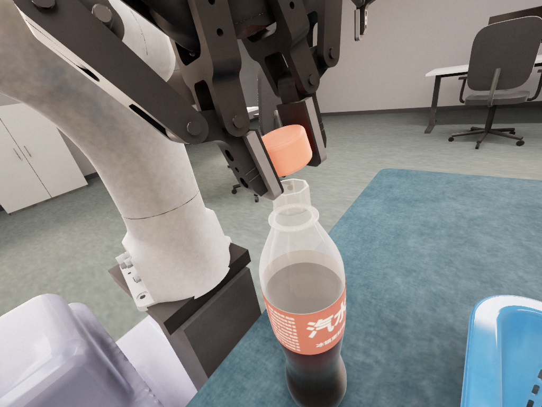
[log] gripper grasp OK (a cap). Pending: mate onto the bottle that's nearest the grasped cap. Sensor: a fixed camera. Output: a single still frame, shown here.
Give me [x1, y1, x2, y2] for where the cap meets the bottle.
[240, 110, 340, 210]
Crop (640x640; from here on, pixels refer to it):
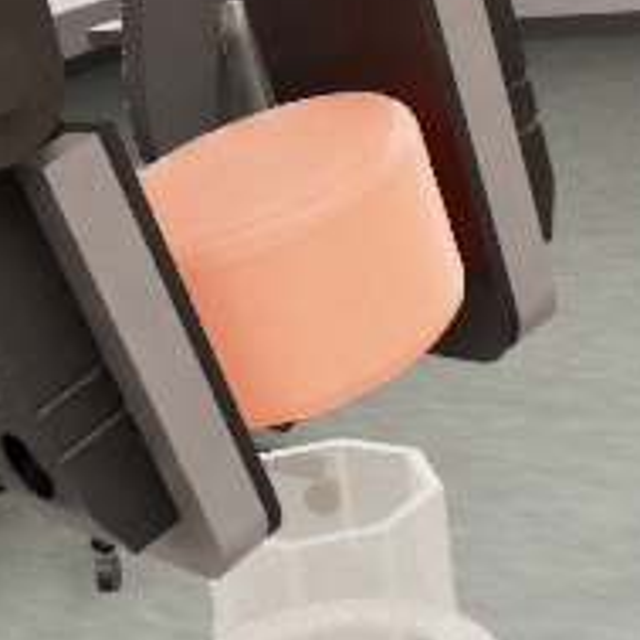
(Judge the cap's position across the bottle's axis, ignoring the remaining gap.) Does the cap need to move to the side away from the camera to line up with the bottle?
Yes
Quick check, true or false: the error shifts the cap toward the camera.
True
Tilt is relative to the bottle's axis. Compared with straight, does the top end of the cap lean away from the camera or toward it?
toward
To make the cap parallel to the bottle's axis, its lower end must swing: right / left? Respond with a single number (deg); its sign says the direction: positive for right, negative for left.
-13
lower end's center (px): (306, 343)
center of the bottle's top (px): (315, 489)
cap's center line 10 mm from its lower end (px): (267, 241)
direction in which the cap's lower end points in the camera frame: [0.37, 0.77, 0.51]
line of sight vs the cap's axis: 66°
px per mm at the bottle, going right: 10.6
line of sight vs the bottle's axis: 66°
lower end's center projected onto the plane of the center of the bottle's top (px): (327, 504)
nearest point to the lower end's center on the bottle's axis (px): (295, 331)
